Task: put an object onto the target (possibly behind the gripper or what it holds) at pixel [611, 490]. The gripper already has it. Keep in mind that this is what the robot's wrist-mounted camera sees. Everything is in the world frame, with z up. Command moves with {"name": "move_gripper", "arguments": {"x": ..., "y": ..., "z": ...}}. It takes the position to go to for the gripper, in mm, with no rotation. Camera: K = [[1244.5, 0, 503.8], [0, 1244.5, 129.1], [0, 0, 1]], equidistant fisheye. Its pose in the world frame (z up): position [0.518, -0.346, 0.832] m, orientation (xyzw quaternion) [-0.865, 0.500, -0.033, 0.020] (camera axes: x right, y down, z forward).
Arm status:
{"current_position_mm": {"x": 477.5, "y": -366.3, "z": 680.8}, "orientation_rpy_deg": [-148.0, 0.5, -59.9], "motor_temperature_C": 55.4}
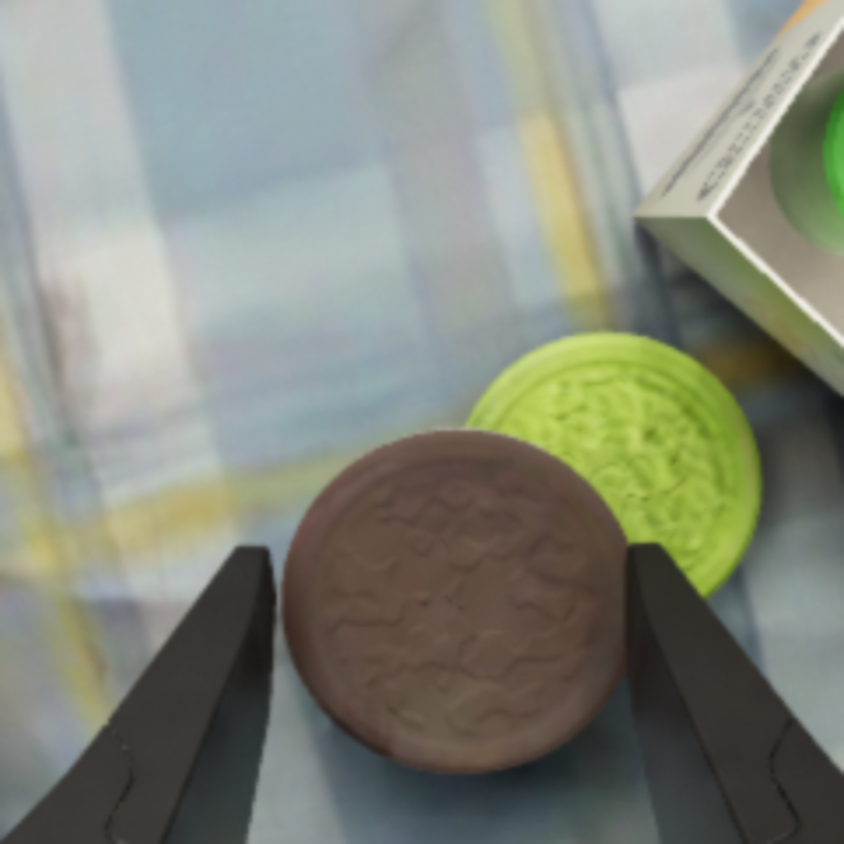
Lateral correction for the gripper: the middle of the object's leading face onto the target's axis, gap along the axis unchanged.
{"name": "move_gripper", "arguments": {"x": 497.1, "y": -379.8, "z": 680.8}}
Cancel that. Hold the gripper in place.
{"name": "move_gripper", "arguments": {"x": 477.5, "y": -366.3, "z": 680.8}}
